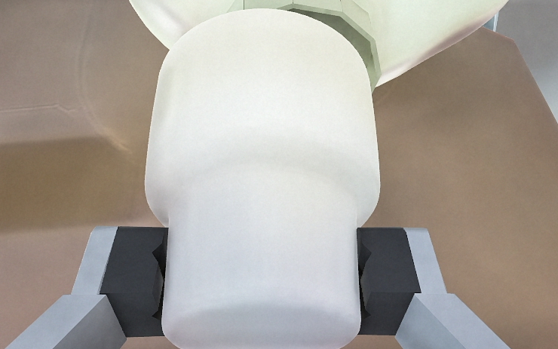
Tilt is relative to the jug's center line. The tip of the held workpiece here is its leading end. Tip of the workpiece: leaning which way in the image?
Right

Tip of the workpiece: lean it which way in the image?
Left

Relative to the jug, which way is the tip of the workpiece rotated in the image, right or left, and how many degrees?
Right, 2 degrees

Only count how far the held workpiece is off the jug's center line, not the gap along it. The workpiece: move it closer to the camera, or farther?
Farther

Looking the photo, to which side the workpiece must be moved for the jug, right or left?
Right

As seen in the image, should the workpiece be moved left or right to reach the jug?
Right

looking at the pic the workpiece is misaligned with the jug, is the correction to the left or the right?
to the right
